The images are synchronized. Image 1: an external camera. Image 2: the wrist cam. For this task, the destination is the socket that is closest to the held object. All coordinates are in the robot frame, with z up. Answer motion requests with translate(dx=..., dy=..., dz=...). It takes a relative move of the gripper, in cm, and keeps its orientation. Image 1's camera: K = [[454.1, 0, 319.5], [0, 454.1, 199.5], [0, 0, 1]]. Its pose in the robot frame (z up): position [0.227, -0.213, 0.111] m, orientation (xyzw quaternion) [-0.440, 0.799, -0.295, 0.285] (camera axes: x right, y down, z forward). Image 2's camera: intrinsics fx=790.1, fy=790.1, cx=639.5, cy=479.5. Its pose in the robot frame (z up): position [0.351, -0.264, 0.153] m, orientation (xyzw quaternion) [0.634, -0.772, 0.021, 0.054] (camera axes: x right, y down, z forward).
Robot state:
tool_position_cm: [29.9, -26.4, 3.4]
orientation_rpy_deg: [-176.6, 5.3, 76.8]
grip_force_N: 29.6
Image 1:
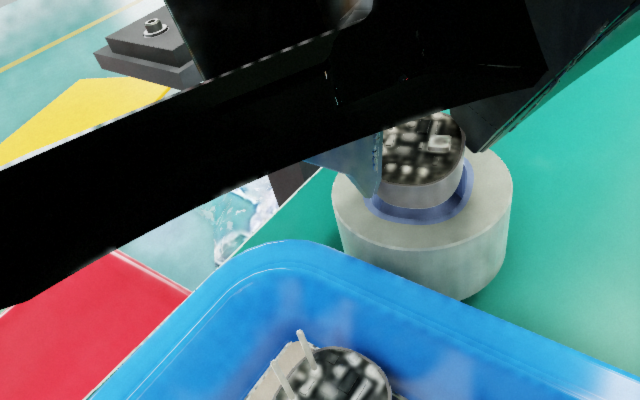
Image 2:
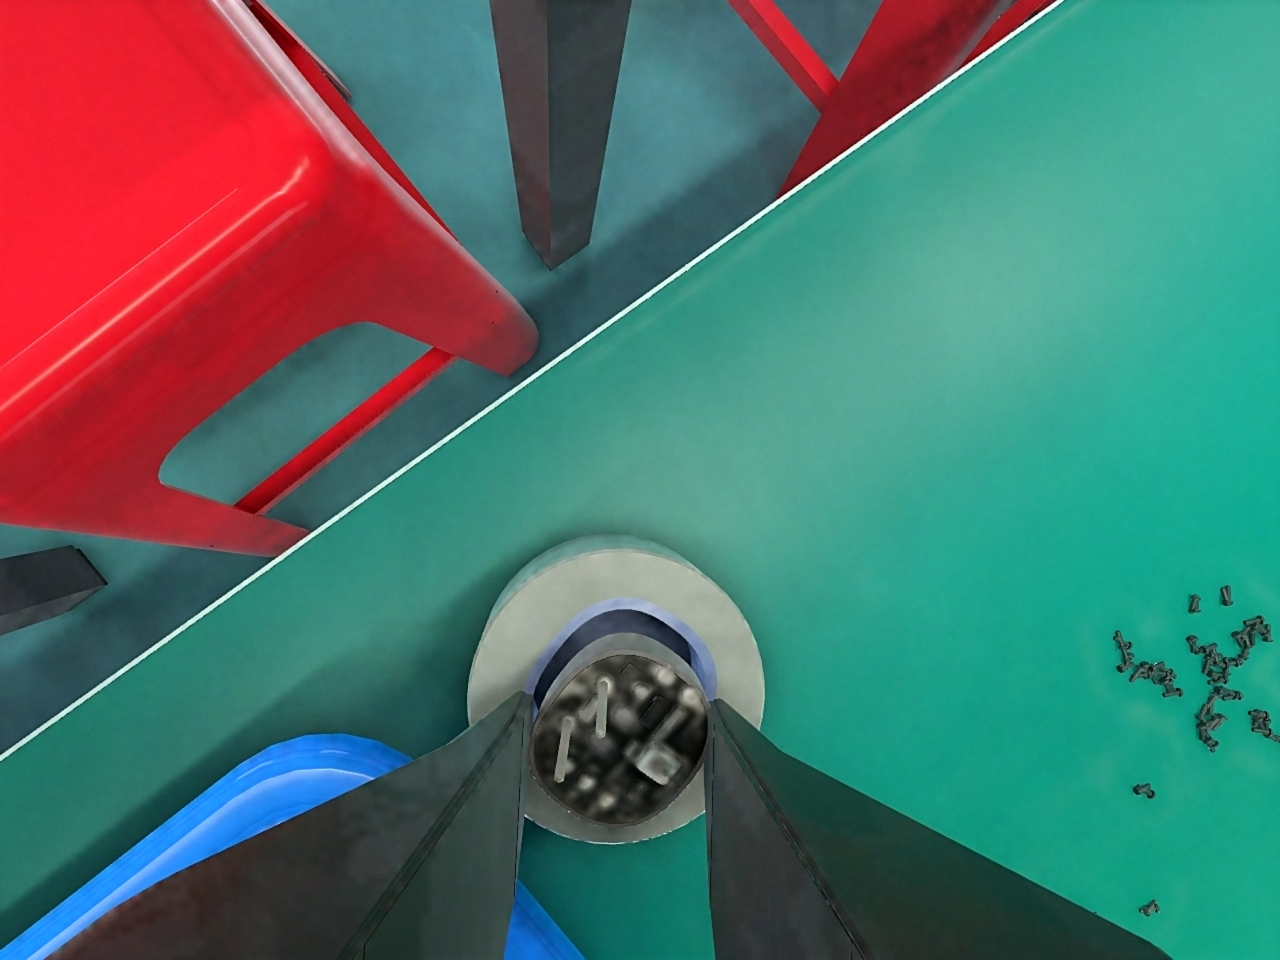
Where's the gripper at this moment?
[29.9, -26.4, 3.4]
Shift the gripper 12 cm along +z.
translate(dx=0.0, dy=0.0, dz=12.0)
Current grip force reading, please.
29.6 N
